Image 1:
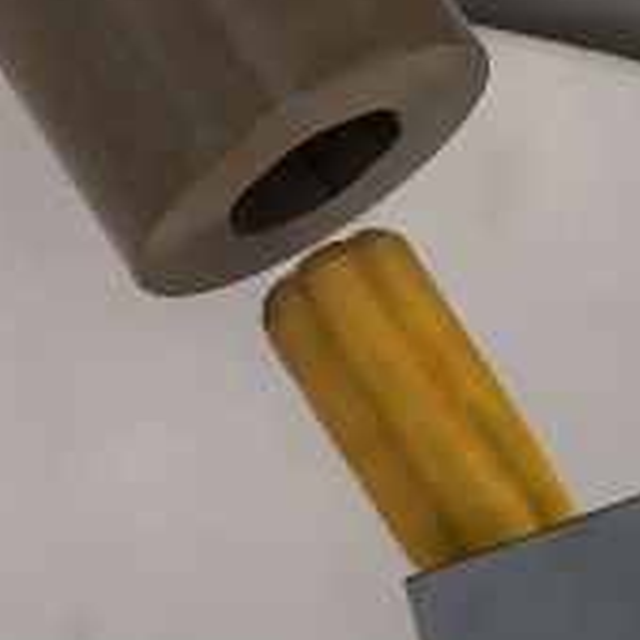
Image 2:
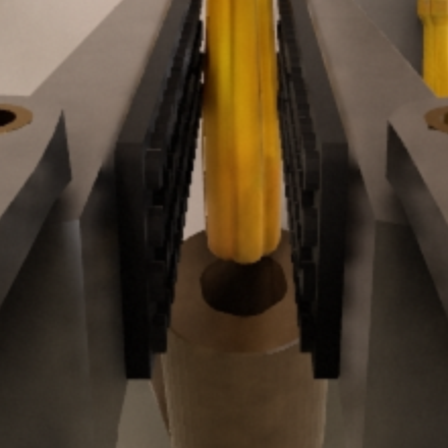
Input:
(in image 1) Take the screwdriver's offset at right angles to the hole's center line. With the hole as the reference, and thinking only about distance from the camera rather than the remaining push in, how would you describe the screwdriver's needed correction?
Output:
Closer to the camera
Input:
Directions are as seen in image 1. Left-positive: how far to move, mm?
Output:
-3.4 mm
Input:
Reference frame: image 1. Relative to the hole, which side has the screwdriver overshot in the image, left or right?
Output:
Left
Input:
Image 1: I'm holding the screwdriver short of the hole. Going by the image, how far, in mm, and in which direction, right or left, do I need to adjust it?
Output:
3.4 mm, right
